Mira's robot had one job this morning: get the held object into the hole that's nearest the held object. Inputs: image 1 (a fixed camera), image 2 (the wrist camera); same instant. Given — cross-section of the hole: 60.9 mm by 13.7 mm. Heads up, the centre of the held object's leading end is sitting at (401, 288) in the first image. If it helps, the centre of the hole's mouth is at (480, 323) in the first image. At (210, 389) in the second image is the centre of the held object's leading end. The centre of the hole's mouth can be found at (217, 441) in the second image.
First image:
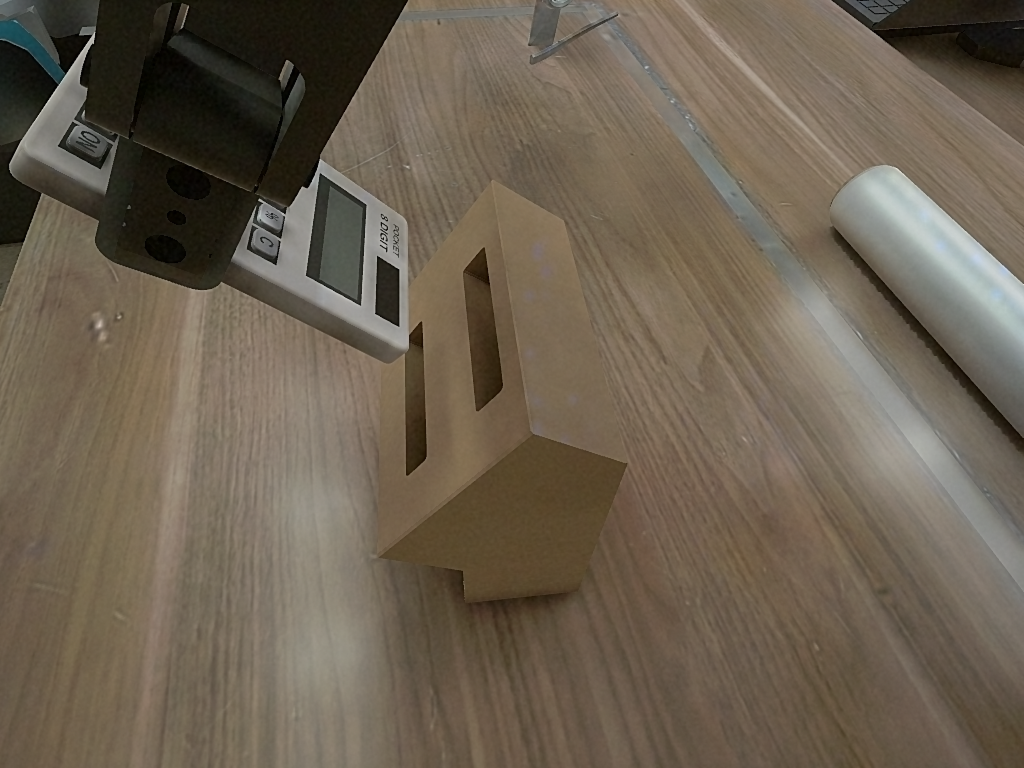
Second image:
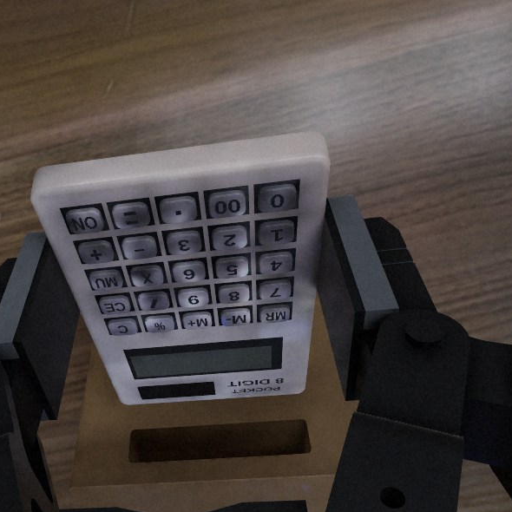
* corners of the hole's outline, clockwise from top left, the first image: (484, 244), (503, 388), (476, 413), (462, 271)
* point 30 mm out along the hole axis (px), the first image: (394, 287)
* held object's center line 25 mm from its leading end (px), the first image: (326, 241)
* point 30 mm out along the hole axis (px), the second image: (209, 384)
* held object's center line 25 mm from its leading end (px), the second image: (202, 345)
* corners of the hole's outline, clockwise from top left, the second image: (130, 429), (305, 418), (312, 453), (127, 463)
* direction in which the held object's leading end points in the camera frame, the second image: [0.17, 0.56, 0.81]
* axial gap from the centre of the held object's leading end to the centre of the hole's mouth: 28.1 mm
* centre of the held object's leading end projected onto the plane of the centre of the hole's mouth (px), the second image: (218, 441)
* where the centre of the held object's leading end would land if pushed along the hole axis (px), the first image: (481, 321)
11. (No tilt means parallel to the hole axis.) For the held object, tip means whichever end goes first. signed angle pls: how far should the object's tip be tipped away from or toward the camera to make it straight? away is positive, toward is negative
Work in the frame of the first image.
-7°
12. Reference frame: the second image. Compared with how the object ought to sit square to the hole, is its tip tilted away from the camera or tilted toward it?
Away from the camera
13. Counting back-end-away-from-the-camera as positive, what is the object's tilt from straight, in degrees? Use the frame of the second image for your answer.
-11 degrees
